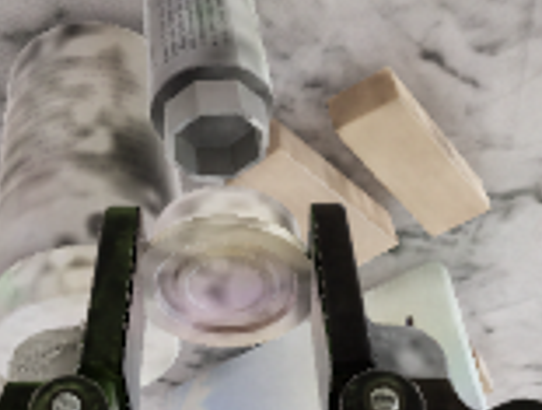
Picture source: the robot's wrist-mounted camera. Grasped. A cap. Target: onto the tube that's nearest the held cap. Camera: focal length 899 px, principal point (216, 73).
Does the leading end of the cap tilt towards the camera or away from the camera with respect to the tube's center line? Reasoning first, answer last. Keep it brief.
Leading end at (227, 237)
10 mm back along its center line: (226, 277)
If it were straight, that would be at (232, 279)
The difference has a component of 2.3 px towards the camera
At about 3.18 px/mm, that's 2.3 / 3.18 = 0.7 mm
Its back end leans asin(0.7 / 10) = 4° that way, so its leading end points away from the camera
Final answer: Away
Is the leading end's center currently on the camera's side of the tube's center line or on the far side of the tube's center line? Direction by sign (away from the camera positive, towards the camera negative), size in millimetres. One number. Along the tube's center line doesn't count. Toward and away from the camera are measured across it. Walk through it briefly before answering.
Leading end at (227, 237), tube at (217, 146)
Gap along the axis ≈ 26.1 mm
Pushed straight on, it lands at (214, 141)
Its miss has a component of 5.1 px towards the camera
Scale that way ≈ 3.19 px/mm
Offset = 5.1 / 3.19 = 1.6 mm
Final answer: -1.6
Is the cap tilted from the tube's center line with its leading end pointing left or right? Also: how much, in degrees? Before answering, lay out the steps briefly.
Leading end at (227, 237)
10 mm back along its center line: (226, 277)
If it were straight, that would be at (232, 279)
The difference has a component of 6.5 px left
At about 5.35 px/mm, that's 6.5 / 5.35 = 1.2 mm
Its back end leans asin(1.2 / 10) = 7° that way, so its leading end points right
Final answer: Right, 7 degrees
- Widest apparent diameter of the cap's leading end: 146 px
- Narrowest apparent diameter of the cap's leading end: 99 px
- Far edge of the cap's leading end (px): (233, 284)
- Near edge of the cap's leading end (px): (220, 184)
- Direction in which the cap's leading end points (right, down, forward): [0.03, -0.61, 0.79]
